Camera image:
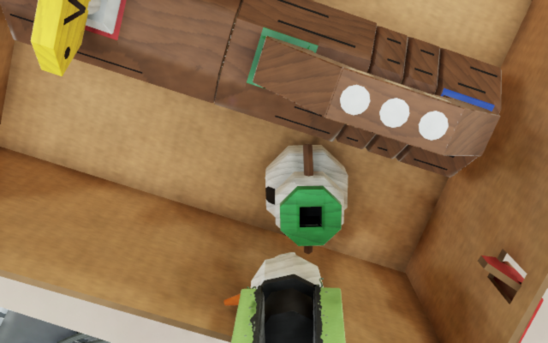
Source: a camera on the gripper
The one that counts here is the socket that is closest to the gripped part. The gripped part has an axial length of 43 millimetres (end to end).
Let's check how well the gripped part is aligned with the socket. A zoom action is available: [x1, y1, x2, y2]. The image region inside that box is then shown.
[210, 180, 350, 320]
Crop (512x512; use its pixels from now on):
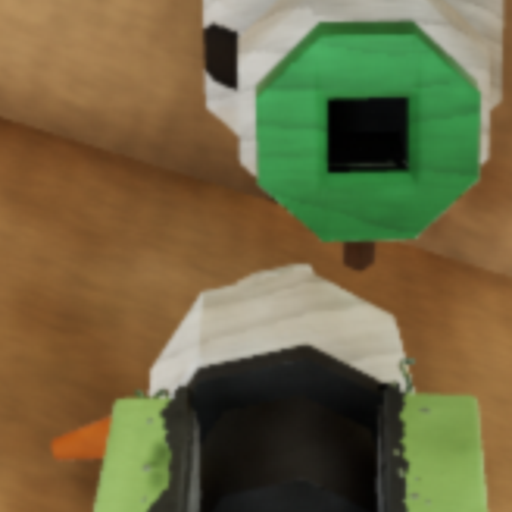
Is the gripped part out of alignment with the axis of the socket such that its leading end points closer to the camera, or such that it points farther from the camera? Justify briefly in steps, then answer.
If it were straight, the gripped part would be seen about 28° from end-on
It's seen about 32° from end-on
Its back end leans 32 - 28 = 4° farther from the camera, so its leading end points closer to the camera
Final answer: closer
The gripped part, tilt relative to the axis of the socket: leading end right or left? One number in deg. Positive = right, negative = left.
+1
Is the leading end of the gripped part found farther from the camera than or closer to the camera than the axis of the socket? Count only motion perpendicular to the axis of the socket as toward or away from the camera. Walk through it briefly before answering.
Leading end at x=282, y=289, socket at x=368, y=139
Gap along the axis ≈ 15.0 mm
Pushed straight in, it lands at x=279, y=226
Its miss has a component of 78.1 px farther from the camera
Scale that way ≈ 8.18 px/mm
Offset = 78.1 / 8.18 = 9.5 mm
Final answer: farther
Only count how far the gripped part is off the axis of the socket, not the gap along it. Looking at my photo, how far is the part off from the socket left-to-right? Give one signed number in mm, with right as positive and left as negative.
-10.9 mm
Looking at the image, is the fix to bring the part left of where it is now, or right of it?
The fix is to bring it right.
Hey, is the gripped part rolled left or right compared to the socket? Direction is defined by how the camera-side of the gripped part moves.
left
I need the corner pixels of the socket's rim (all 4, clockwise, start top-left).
x=321, y=97, x=414, y=95, x=414, y=181, x=322, y=183
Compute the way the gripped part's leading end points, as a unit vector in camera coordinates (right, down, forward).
[0.01, -0.38, 0.93]
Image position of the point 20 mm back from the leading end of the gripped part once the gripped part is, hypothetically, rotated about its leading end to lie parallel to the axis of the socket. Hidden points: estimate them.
x=286, y=390
